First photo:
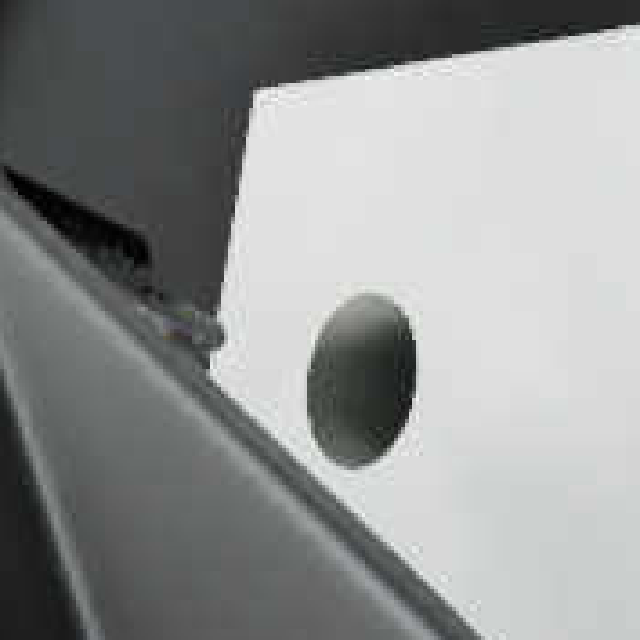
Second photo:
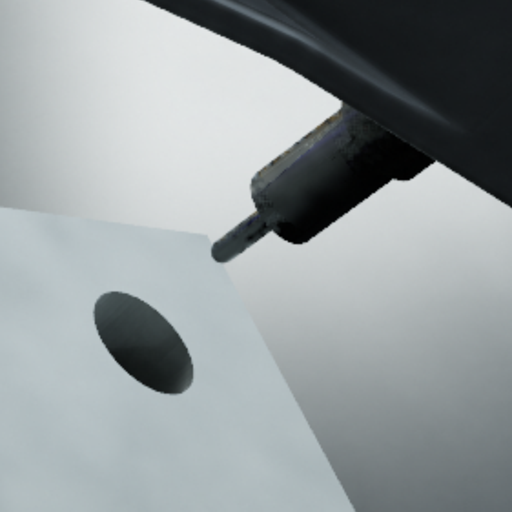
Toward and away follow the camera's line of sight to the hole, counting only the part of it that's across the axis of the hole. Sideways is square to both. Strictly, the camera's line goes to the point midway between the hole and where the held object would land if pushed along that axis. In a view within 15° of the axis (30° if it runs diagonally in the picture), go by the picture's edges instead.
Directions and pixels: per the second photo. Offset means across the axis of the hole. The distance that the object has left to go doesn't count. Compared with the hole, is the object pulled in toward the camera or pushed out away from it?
Pulled in
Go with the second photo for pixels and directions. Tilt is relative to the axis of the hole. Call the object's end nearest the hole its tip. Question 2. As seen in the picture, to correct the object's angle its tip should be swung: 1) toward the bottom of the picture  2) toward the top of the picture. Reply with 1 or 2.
1
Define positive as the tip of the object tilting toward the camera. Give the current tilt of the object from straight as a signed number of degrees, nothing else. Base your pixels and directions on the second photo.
-5
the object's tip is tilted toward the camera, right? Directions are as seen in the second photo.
no
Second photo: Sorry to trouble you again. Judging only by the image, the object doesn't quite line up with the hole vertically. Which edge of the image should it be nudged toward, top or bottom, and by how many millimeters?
Bottom, 1.3 mm
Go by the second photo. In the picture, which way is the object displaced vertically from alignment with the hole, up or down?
Up
